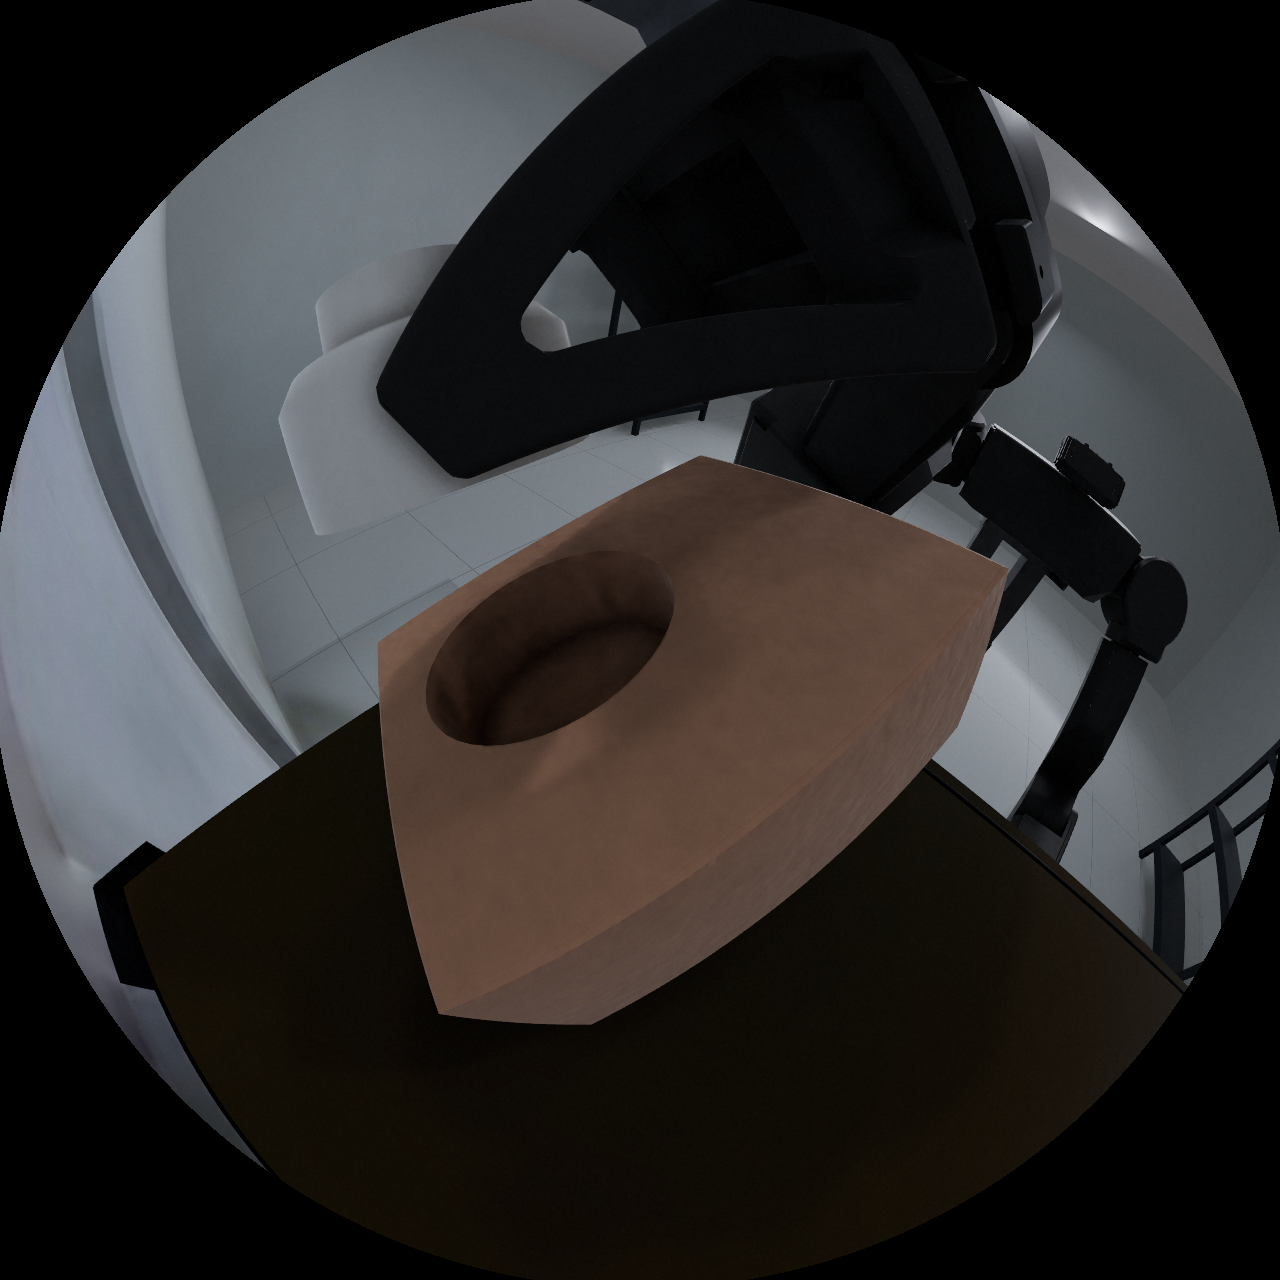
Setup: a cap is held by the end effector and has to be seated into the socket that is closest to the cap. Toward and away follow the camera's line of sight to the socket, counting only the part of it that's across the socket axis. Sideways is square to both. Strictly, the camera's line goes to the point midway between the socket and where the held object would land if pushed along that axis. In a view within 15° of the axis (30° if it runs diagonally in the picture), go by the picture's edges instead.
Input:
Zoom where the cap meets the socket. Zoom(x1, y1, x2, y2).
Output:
zoom(100, 190, 830, 920)
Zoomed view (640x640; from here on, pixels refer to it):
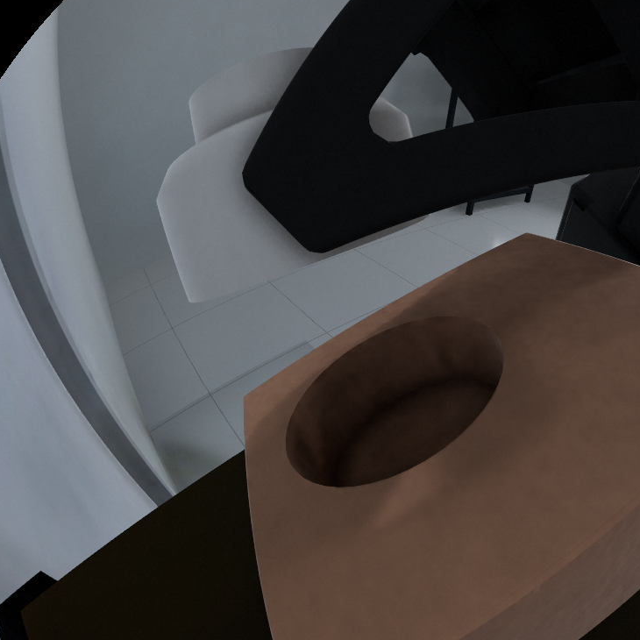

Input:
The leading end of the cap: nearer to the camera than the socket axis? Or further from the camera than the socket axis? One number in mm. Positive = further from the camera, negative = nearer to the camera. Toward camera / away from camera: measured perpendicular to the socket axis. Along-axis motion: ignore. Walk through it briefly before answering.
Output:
Leading end at (307, 246), socket at (386, 386)
Gap along the axis ≈ 30.4 mm
Pushed straight in, it lands at (375, 369)
Its miss has a component of 20.5 px further from the camera
Scale that way ≈ 2.53 px/mm
Offset = 20.5 / 2.53 = 8.1 mm
Answer: +8.1

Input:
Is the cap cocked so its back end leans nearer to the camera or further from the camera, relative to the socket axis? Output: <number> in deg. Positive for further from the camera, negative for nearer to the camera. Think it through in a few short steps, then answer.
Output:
If it were straight, the cap would be seen about 80° from end-on
It's seen about 83° from end-on
Its back end leans 83 - 80 = 3° further from the camera, so its leading end points nearer to the camera
Answer: +3

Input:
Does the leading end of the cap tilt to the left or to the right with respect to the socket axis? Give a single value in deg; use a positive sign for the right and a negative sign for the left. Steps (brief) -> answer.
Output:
Leading end at (307, 246)
30 mm back along its center line: (267, 95)
If it were straight, that would be at (238, 104)
The difference has a component of 30.6 px to the right
At about 5.91 px/mm, that's 30.6 / 5.91 = 5.2 mm
Its back end leans asin(5.2 / 30) = 10° that way, so its leading end points to the left
Answer: -10
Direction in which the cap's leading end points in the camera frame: [0.17, 0.81, 0.56]
